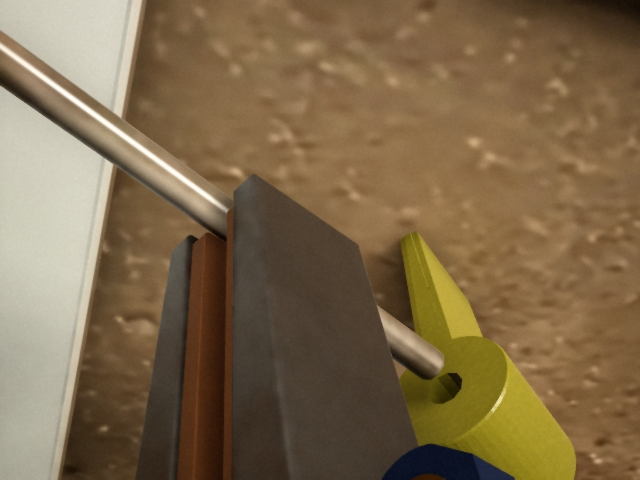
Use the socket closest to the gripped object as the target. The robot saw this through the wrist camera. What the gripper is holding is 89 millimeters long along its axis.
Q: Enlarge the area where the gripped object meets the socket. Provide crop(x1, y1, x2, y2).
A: crop(340, 250, 540, 450)
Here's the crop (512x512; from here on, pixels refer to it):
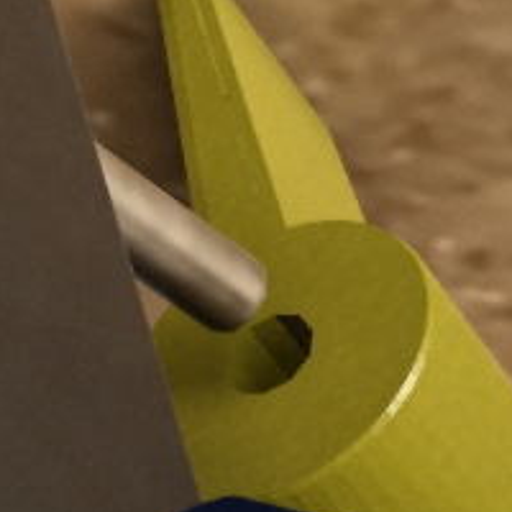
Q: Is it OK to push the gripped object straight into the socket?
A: No. Swing the gripped object's rear end 12° right, pivoting on its leading end. Shift the gripped object 0.8 mm left and 4.7 mm to the far side. Then guide it straight in.
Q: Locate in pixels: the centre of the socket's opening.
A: (269,353)
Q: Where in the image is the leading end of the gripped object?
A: (237,298)
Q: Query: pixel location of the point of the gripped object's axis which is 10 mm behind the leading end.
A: (138,227)
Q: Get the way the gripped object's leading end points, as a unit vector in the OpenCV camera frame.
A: [0.73, 0.54, 0.42]
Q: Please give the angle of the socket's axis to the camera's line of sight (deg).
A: 51
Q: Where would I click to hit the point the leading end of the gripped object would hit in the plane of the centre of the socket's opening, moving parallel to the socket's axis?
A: (305,380)
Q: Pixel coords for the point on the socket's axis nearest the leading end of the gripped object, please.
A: (203,272)
